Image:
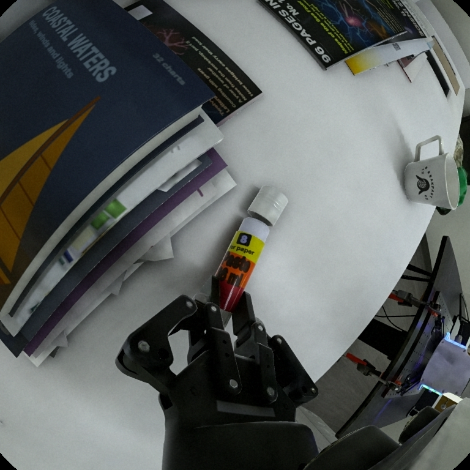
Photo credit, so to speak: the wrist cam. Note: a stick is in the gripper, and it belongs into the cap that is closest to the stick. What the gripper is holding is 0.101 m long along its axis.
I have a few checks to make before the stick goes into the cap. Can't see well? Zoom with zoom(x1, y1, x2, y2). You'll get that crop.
zoom(180, 190, 310, 320)
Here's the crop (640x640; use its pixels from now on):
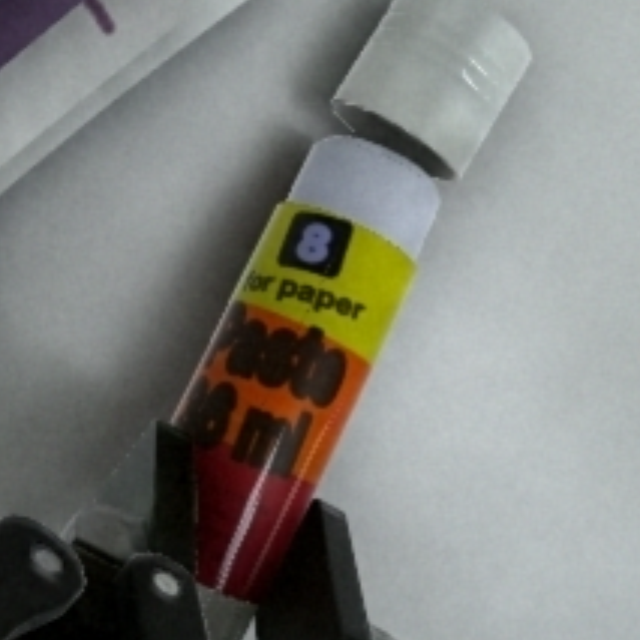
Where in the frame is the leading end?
(380, 166)
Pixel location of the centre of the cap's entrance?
(394, 142)
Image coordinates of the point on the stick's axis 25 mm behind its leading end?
(326, 282)
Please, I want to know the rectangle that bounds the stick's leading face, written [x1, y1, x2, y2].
[323, 133, 438, 197]
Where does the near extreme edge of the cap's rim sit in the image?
(402, 129)
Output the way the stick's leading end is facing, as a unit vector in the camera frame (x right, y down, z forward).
[0.43, -0.88, 0.22]
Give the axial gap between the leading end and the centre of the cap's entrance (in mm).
5.3
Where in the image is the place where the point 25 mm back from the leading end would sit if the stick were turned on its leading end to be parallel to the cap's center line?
(312, 276)
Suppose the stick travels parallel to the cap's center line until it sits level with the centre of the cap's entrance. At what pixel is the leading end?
(395, 143)
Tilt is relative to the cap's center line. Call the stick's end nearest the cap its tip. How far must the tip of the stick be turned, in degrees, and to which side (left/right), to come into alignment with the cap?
6.4 degrees, right
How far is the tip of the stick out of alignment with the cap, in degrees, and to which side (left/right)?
6.4 degrees, left
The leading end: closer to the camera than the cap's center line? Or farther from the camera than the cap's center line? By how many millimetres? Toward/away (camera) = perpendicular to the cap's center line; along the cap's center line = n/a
Unclear from this view: probably between 2.0 mm closer and 10.0 mm farther. I'd look again from closer, or from another side.
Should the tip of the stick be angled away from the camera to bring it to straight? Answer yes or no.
no
